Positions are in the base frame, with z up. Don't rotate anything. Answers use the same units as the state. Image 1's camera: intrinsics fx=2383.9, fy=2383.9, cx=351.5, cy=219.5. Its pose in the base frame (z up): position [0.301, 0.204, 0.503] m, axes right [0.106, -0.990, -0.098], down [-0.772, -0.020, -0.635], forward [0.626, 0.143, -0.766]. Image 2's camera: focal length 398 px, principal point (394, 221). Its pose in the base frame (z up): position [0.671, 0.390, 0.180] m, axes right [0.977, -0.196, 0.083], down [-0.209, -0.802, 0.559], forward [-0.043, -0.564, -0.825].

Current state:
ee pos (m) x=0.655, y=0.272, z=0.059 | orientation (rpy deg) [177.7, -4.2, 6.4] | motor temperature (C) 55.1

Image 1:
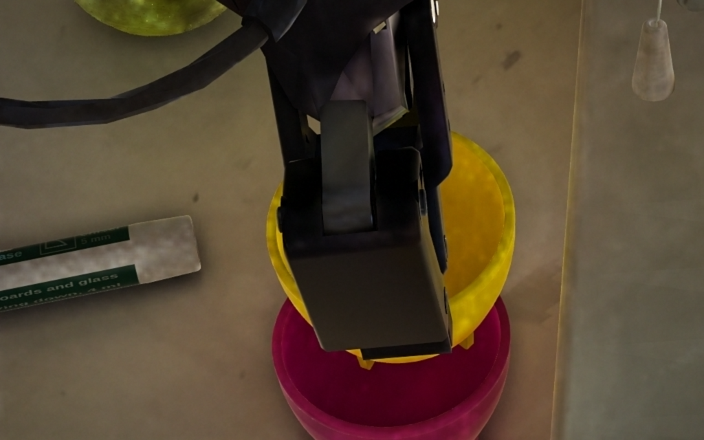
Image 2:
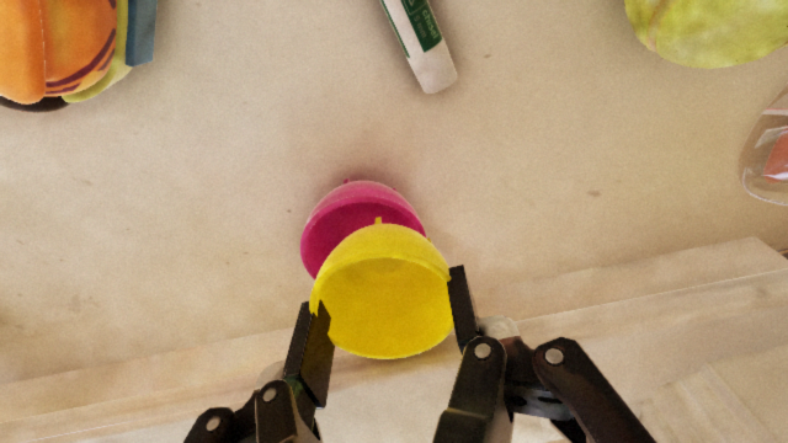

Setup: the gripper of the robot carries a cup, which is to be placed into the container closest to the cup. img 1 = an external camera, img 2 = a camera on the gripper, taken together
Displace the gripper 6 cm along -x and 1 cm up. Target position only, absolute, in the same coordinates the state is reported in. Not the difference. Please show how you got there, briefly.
Now at x=0.655, y=0.272, z=0.059
Move by x=-0.060, y=0.000, z=0.010
x: 0.655 - 0.060 = 0.595
y: 0.272 + 0.000 = 0.272
z: 0.059 + 0.010 = 0.069
So: x=0.595, y=0.272, z=0.069
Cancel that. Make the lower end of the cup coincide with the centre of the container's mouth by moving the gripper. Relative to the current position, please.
x=-0.010, y=0.003, z=-0.002
